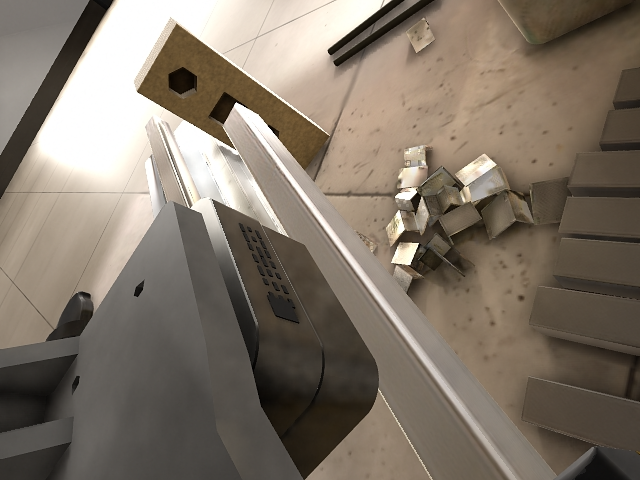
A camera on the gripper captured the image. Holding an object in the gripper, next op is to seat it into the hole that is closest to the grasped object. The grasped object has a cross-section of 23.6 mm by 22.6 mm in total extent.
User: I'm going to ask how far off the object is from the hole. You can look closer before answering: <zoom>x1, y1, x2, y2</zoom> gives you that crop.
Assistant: <zoom>150, 20, 280, 150</zoom>
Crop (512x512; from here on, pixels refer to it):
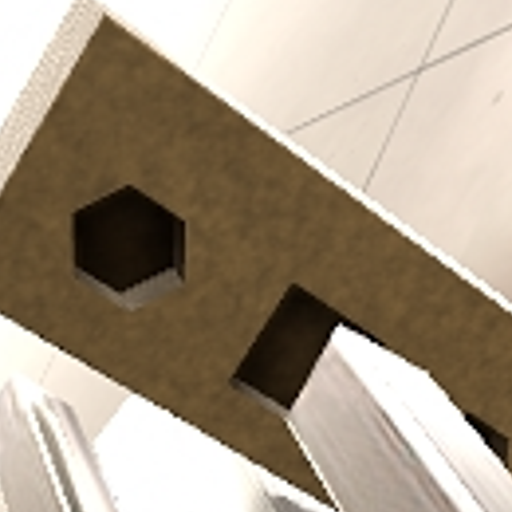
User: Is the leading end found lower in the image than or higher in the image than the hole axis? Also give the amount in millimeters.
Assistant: Higher, 10.2 mm
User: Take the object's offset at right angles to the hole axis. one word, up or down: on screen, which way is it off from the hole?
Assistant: up
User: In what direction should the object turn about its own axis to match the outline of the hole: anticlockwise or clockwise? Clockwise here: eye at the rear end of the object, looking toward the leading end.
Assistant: Clockwise
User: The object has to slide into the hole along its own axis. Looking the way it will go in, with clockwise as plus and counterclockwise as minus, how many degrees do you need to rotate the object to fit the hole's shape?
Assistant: +5°
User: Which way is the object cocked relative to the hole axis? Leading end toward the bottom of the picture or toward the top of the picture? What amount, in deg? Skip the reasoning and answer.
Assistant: 0 deg
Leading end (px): (357, 398)
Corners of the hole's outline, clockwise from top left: (292, 281), (388, 345), (323, 443), (226, 383)
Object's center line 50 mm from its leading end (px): (418, 484)
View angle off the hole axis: 22 deg
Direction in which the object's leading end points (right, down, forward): [-0.37, -0.54, 0.76]
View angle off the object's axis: 23 deg
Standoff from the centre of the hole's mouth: 53.9 mm
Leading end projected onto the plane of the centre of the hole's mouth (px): (299, 322)
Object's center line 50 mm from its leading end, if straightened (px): (425, 484)
